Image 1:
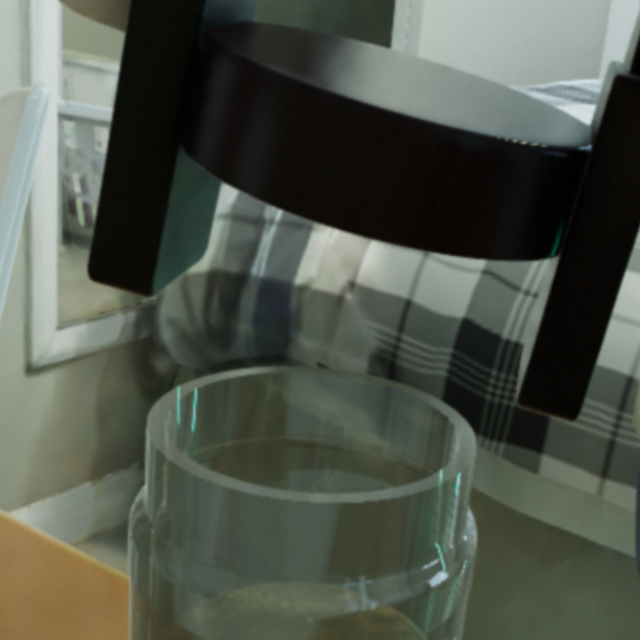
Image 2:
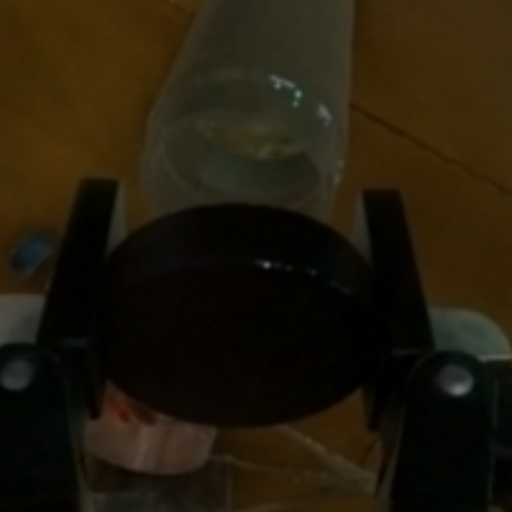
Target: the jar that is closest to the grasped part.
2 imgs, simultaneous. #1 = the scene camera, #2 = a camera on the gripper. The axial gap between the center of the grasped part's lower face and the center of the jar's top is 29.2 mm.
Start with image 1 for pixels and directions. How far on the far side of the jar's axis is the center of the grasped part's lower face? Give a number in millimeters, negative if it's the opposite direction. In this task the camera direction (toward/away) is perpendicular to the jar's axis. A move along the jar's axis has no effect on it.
1.3
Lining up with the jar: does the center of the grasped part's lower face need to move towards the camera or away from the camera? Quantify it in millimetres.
Towards, 1.3 mm
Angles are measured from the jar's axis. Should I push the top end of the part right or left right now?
Left
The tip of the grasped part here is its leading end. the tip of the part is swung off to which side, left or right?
left
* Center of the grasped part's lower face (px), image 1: [383, 187]
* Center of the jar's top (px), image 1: [316, 426]
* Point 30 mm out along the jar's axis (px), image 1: [337, 177]
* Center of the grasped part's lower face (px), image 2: [236, 300]
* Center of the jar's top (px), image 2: [235, 190]
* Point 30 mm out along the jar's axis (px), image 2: [206, 308]
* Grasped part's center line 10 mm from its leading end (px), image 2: [235, 348]
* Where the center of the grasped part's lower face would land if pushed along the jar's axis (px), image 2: [260, 185]
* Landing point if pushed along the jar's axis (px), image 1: [359, 425]
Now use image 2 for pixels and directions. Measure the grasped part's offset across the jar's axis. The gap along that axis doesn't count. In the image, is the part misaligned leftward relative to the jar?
No
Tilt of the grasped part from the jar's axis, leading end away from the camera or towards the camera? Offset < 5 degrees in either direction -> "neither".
neither
